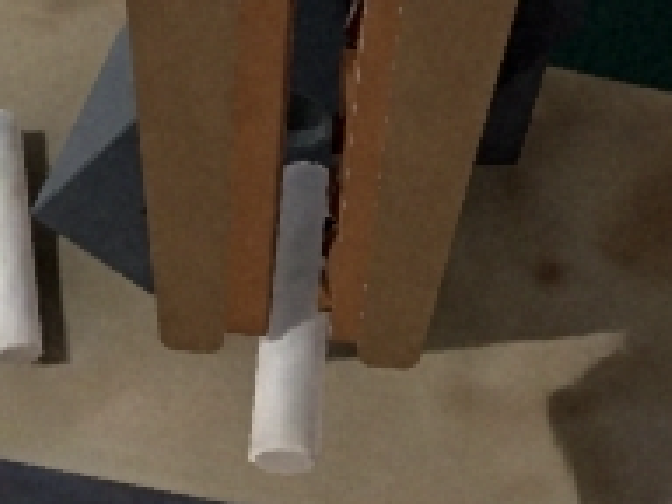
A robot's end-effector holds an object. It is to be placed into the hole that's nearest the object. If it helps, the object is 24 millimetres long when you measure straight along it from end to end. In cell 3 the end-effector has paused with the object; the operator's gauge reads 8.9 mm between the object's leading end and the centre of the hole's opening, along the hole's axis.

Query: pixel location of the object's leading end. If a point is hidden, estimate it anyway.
(305, 178)

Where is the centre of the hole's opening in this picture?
(289, 119)

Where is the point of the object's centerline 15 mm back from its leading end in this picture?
(292, 351)

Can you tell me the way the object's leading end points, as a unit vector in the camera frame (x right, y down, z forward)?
[0.02, -0.88, 0.48]

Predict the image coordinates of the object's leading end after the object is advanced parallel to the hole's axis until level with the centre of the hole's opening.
(330, 100)

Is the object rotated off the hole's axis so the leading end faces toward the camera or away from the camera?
Toward

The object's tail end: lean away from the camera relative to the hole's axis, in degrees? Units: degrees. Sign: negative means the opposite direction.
7.3

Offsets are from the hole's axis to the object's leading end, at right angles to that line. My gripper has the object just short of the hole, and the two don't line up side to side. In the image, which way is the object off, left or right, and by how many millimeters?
Right, 2.6 mm

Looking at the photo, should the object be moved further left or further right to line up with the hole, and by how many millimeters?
Further left, 2.6 mm

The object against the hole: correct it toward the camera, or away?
away

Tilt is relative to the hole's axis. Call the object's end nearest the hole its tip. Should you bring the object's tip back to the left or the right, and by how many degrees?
The right, 11.2°

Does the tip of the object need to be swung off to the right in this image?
Yes.
